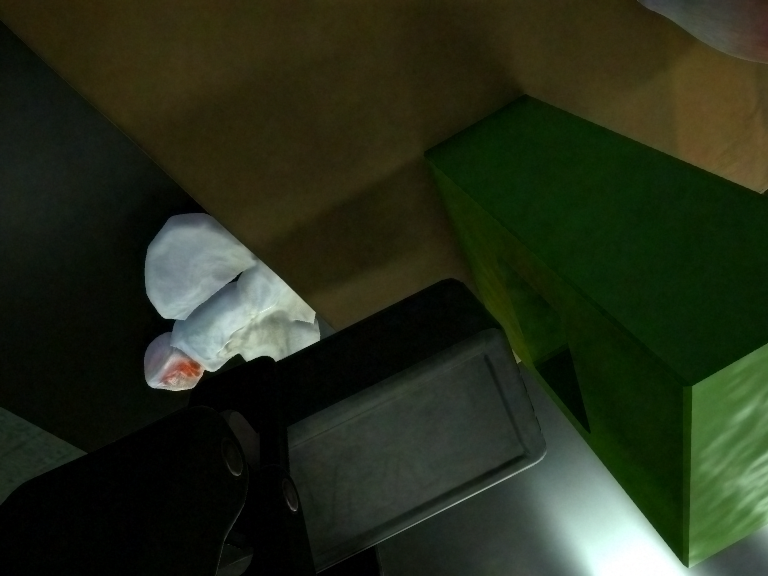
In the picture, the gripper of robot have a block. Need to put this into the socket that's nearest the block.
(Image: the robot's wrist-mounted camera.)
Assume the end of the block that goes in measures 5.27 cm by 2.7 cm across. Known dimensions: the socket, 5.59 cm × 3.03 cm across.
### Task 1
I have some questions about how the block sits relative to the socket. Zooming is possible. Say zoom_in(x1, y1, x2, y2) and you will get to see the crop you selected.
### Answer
zoom_in(250, 106, 720, 576)
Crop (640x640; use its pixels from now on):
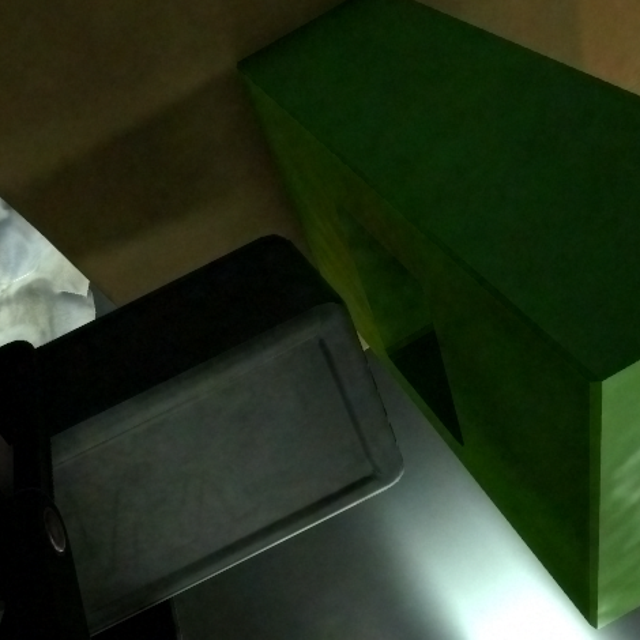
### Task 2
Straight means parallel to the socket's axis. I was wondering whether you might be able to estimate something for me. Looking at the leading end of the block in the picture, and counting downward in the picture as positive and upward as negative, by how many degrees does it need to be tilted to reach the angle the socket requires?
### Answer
-3°
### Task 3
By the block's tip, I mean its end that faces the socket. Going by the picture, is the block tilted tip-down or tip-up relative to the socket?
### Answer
tip-down
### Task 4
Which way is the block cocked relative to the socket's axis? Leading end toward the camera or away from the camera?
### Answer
away
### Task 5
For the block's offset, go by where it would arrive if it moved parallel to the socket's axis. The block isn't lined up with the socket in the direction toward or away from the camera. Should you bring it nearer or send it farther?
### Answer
Farther
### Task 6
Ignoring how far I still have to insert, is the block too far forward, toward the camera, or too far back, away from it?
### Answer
It's too far forward.
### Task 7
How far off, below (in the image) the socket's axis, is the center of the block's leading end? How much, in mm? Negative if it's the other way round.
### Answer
-0.7
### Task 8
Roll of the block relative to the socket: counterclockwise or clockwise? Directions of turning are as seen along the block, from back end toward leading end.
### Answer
counterclockwise
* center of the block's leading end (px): [352, 352]
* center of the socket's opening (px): [401, 328]
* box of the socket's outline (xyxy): [329, 192, 466, 453]
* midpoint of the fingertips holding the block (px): [51, 450]
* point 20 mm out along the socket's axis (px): [314, 378]
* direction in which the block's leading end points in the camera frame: [0.89, -0.45, 0.01]
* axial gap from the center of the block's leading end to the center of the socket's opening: 11.6 mm
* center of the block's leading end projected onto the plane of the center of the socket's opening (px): [404, 323]
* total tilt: 4 degrees
